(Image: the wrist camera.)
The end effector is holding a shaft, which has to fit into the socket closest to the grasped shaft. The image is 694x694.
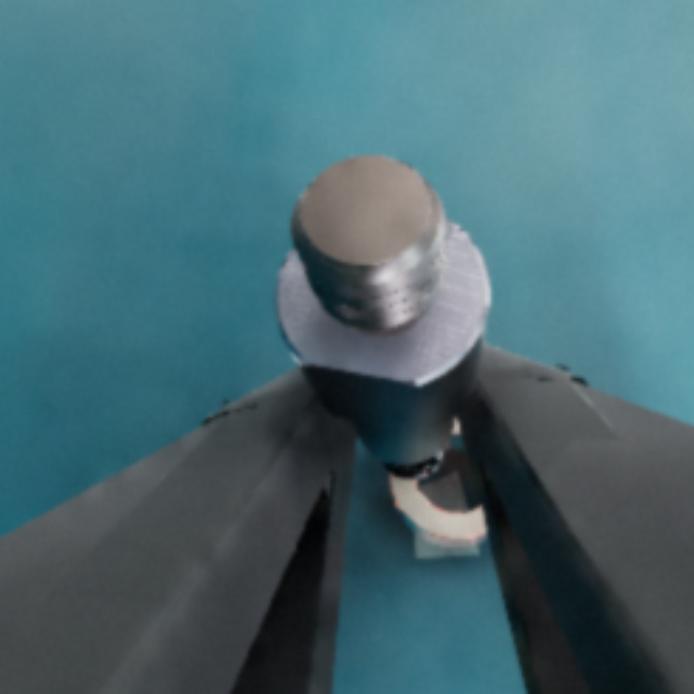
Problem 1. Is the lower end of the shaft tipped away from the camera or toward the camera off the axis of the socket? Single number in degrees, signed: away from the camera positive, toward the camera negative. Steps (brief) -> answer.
If it were straight, the shaft would be seen about 18° from end-on
It's seen about 16° from end-on
Its tail end leans 18 - 16 = 2° toward the camera, so its lower end points away from the camera
Answer: 2

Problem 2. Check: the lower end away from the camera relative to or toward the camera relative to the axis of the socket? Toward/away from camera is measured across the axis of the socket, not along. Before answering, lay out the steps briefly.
Lower end at x=412, y=450, socket at x=456, y=472
Gap along the axis ≈ 8.0 mm
Pushed straight in, it lands at x=414, y=463
Its miss has a component of 10.4 px away from the camera
Scale that way ≈ 5.14 px/mm
Offset = 10.4 / 5.14 = 2.0 mm
Answer: Away

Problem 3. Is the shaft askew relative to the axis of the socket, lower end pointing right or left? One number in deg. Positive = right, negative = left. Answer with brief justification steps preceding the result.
Lower end at x=412, y=450
50 mm back along its center line: x=386, y=317
If it were straight, that would be at x=388, y=299
The difference has a component of 1.8 px left
At about 10.02 px/mm, that's 1.8 / 10.02 = 0.2 mm
Its tail end leans asin(0.2 / 50) = 0° that way
Answer: 0

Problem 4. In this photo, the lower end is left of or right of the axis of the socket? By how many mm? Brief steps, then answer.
Lower end at x=412, y=450, socket at x=456, y=472
Gap along the axis ≈ 8.0 mm
Pushed straight in, it lands at x=414, y=463
Its miss has a component of 41.4 px left
Scale that way ≈ 5.34 px/mm
Offset = 41.4 / 5.34 = 7.8 mm
Answer: Left, 7.8 mm
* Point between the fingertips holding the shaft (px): x=401, y=370
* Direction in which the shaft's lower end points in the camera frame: [0.06, 0.30, 0.95]
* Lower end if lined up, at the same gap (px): x=457, y=459
